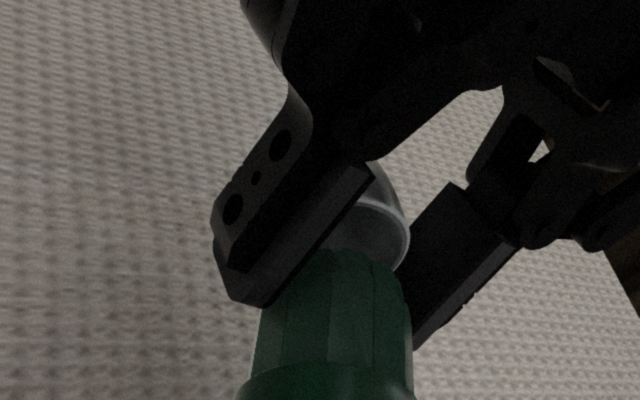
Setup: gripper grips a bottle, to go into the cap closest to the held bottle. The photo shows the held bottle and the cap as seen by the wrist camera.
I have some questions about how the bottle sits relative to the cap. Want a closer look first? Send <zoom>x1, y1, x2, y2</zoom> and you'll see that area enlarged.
<zoom>180, 80, 500, 400</zoom>
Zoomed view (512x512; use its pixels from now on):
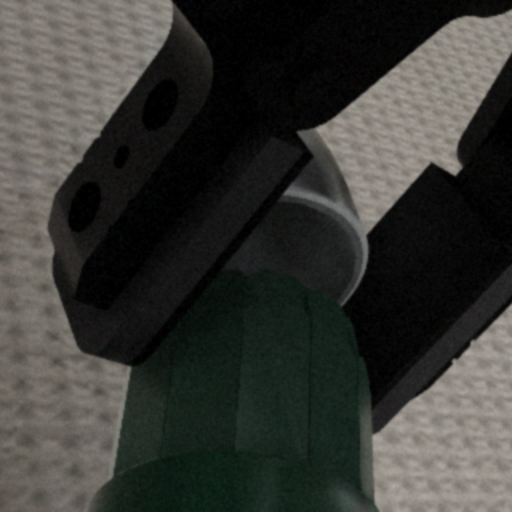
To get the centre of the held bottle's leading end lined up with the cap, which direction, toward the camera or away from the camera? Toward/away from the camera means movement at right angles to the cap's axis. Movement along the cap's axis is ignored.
toward
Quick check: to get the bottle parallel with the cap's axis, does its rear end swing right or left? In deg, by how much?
right, 14°
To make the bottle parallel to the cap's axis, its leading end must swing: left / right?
left
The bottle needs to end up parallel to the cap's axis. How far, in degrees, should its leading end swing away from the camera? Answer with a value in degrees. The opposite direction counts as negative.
-9
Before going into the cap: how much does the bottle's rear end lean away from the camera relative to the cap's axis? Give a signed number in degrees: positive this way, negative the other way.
-9
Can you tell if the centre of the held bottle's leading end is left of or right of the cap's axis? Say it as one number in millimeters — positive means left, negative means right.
0.5
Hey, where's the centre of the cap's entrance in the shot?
(238, 282)
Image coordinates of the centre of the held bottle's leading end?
(249, 339)
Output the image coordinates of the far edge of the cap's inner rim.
(255, 347)
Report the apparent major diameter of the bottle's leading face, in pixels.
214 px
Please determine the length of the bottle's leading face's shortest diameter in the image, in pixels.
138 px
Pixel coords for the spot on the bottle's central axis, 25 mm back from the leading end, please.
(239, 494)
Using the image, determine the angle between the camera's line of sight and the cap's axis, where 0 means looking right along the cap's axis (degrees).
54°
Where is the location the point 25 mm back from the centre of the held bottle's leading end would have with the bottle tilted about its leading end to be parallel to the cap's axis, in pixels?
(291, 501)
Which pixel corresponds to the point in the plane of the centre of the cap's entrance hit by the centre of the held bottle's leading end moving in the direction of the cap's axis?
(238, 296)
